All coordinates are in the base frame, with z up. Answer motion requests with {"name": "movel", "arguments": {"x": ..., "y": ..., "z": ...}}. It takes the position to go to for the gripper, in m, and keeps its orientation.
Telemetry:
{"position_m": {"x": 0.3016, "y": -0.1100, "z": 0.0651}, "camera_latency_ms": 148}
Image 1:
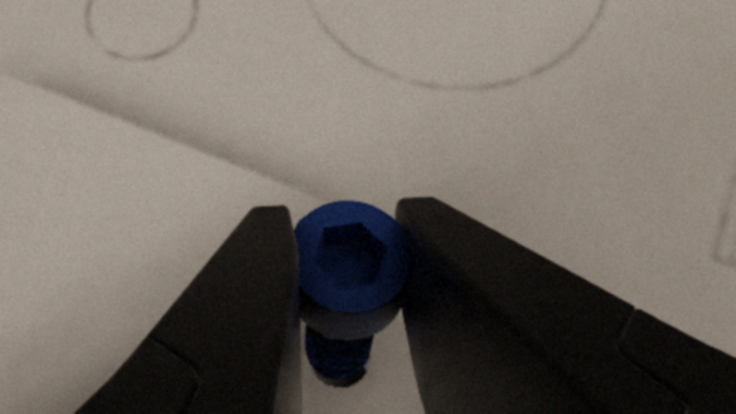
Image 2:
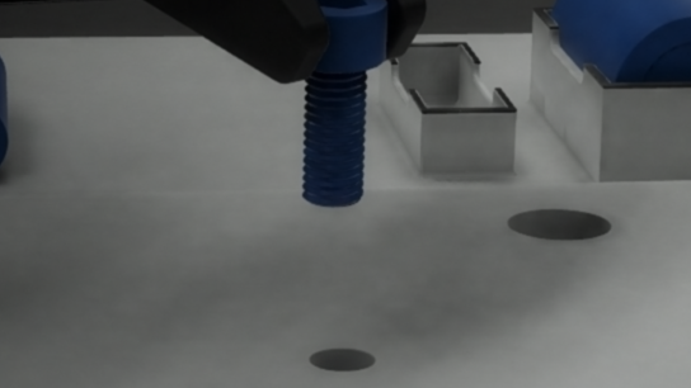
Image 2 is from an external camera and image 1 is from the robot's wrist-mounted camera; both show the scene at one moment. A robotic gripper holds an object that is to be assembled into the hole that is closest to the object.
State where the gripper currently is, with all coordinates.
{"x": 0.3016, "y": -0.1100, "z": 0.0651}
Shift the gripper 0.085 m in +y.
{"name": "movel", "arguments": {"x": 0.3016, "y": -0.0250, "z": 0.0651}}
